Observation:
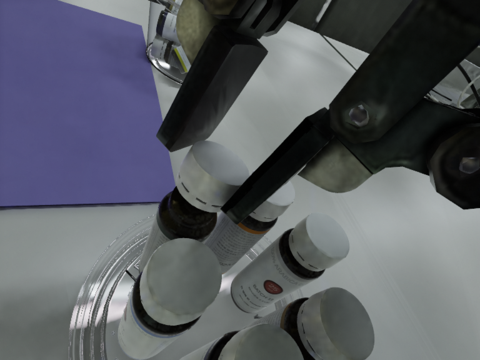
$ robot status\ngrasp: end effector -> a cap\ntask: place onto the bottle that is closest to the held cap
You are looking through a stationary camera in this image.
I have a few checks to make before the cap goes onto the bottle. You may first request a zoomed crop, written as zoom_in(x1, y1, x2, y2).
zoom_in(140, 150, 240, 250)
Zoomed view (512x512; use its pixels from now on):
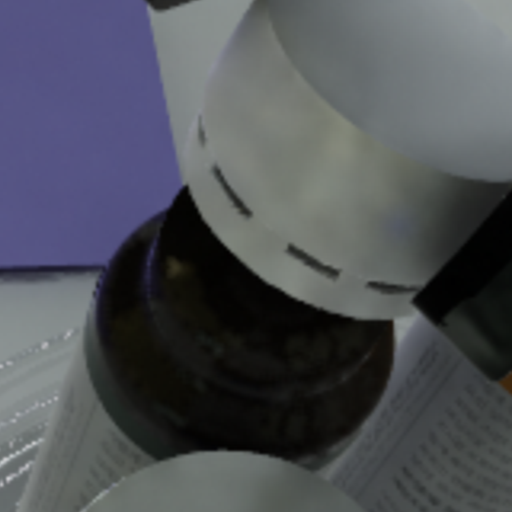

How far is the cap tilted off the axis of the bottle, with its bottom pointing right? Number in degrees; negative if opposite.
-4

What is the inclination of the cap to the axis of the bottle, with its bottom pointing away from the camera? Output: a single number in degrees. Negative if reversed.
-12

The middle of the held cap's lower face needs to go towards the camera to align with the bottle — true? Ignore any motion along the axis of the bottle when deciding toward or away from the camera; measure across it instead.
no

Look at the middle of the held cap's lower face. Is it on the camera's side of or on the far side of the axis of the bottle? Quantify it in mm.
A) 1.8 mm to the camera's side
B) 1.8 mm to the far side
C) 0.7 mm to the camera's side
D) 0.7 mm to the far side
A

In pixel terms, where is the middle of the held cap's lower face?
(327, 201)

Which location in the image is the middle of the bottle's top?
(287, 253)

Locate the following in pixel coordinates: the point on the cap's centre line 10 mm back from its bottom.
(396, 97)

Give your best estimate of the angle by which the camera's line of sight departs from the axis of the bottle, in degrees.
38 degrees

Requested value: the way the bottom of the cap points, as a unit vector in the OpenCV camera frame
[-0.51, 0.69, 0.51]

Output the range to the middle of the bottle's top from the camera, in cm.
9.8 cm

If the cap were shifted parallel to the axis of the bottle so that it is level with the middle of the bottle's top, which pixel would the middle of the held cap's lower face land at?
(288, 275)

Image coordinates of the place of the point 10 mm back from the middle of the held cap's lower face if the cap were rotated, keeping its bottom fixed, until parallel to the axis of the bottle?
(376, 108)
